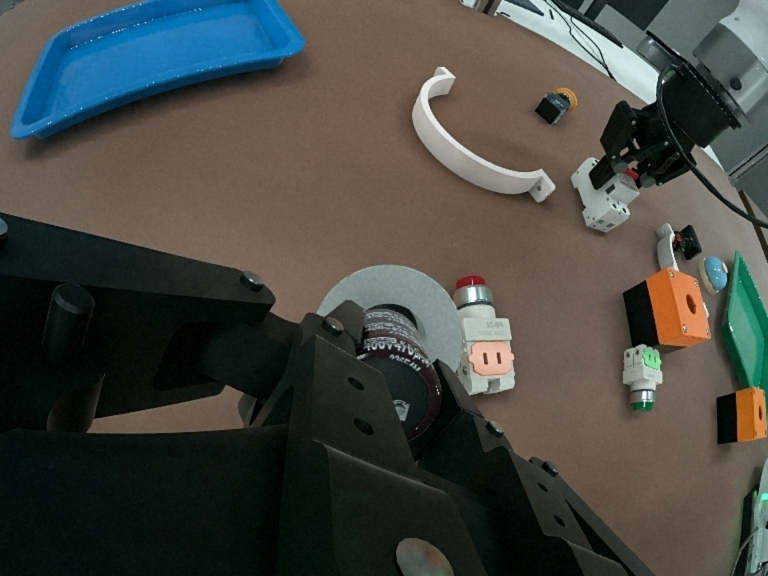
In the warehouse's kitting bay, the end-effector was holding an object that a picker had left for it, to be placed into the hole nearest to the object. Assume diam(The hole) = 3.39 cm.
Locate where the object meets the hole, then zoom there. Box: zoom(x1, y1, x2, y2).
zoom(350, 280, 510, 440)
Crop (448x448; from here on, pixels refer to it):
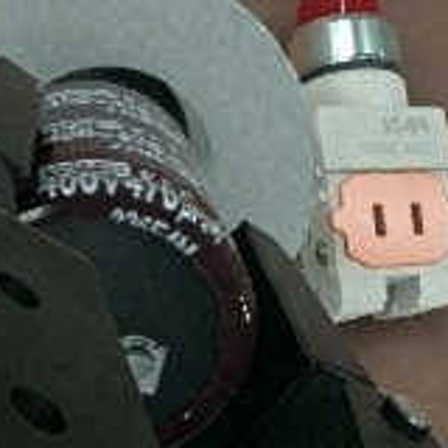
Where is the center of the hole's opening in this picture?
(107, 174)
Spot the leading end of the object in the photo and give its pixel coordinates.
(85, 189)
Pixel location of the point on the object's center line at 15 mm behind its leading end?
(87, 226)
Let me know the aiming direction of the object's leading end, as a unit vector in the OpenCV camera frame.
[-0.02, -0.14, 0.99]
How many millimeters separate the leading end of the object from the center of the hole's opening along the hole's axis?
Can't tell exactly when looking along the axis: roughly 7 to 23 mm. A side view would settle it.
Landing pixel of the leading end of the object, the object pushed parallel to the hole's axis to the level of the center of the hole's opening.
(83, 170)
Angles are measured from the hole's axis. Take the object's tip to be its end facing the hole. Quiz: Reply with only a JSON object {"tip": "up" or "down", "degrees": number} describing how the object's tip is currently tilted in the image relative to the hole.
{"tip": "up", "degrees": 7.1}
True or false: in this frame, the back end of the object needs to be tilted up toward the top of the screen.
True
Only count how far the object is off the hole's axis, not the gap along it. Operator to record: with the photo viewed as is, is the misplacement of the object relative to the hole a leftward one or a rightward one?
Leftward
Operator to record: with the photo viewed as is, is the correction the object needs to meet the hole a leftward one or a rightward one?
Rightward
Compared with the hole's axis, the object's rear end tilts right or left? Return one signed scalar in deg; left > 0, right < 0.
0.5
